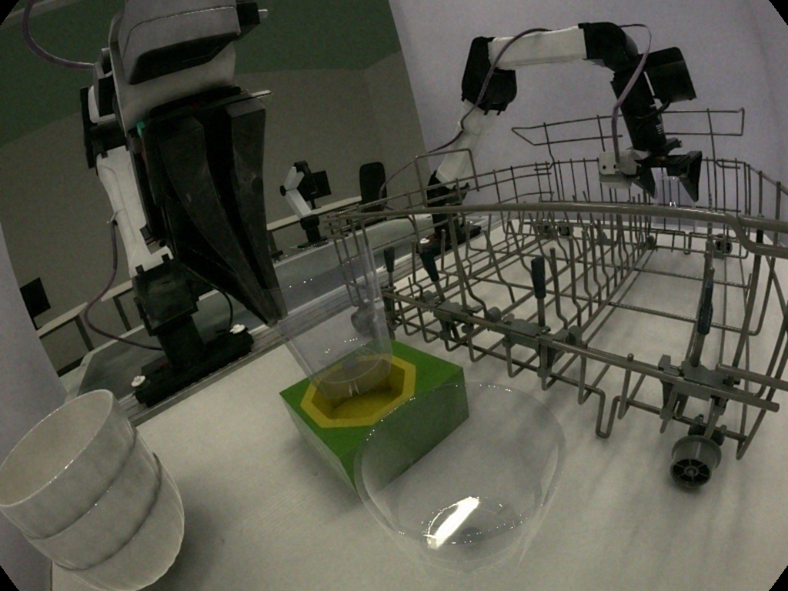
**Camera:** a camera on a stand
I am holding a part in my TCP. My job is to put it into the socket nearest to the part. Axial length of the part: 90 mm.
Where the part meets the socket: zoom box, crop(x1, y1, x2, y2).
crop(220, 220, 480, 480)
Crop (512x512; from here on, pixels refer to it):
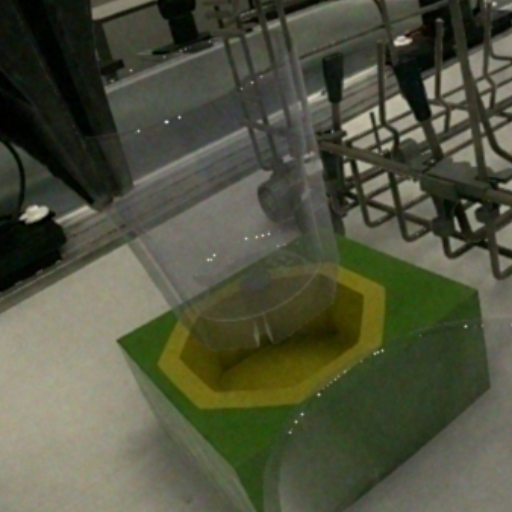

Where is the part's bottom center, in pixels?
[260, 292]

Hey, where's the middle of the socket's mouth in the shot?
[271, 327]

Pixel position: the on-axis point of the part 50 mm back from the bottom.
[213, 182]

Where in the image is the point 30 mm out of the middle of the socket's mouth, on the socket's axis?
[249, 261]

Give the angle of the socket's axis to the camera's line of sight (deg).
56°

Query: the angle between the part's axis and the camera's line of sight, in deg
56°

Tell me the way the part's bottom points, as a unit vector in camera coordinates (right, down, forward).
[0.26, 0.87, 0.42]

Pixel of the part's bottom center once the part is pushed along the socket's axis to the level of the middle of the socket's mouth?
[266, 311]

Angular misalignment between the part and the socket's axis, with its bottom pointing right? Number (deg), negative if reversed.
4

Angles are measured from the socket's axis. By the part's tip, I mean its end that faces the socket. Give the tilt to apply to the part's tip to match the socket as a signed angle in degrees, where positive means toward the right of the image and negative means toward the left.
-4°

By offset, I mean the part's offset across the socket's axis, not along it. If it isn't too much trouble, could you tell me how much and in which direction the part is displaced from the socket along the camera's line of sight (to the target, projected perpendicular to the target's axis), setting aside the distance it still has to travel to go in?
11.6 mm away from the camera

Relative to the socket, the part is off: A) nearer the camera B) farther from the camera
B

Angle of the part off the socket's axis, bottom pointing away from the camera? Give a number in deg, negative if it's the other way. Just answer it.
3
